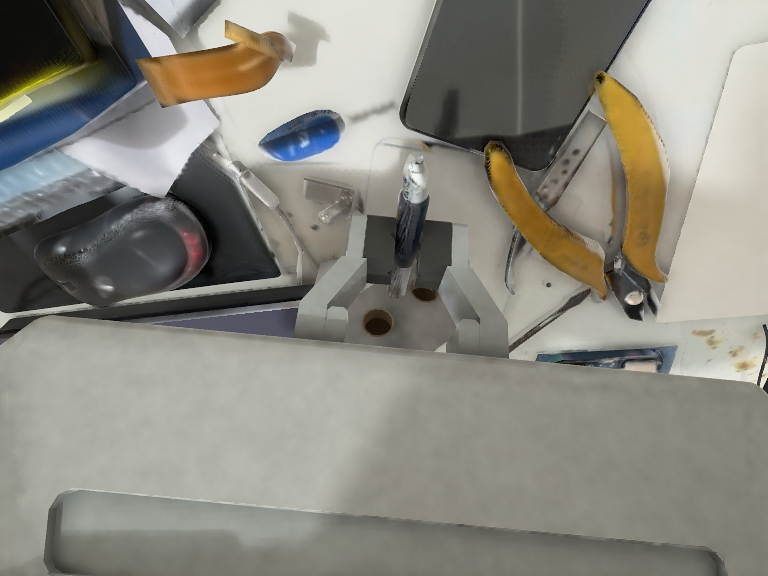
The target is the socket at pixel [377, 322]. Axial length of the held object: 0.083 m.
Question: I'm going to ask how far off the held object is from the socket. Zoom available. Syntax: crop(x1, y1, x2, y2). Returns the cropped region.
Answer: crop(340, 250, 450, 360)
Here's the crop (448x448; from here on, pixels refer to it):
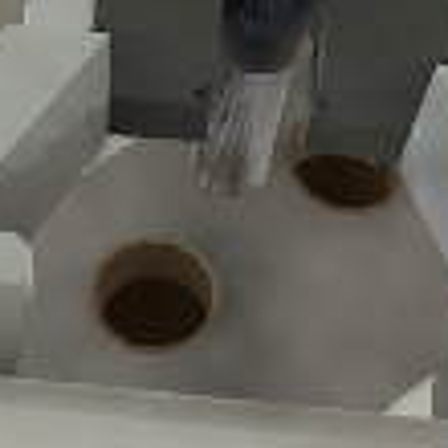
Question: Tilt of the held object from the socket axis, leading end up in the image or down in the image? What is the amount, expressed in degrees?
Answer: down, 8°
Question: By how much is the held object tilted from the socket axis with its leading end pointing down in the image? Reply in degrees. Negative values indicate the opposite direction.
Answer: 8
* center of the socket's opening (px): x=153, y=294
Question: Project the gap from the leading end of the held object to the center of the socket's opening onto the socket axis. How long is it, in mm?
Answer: Can't tell exactly from nearly end-on: roughly 0 to 20 mm. A look from the side would settle it.
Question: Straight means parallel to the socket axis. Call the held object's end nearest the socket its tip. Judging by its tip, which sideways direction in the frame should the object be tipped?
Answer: Right
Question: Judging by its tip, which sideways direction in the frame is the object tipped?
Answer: Left
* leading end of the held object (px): x=228, y=169
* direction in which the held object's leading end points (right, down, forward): [-0.03, 0.42, 0.91]
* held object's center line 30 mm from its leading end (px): x=248, y=31
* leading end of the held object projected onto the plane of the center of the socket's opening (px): x=224, y=204
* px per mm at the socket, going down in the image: 8.9
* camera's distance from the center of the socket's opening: 19.7 cm
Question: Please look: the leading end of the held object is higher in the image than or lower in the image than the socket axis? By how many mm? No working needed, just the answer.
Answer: higher, 10.2 mm
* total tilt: 8°
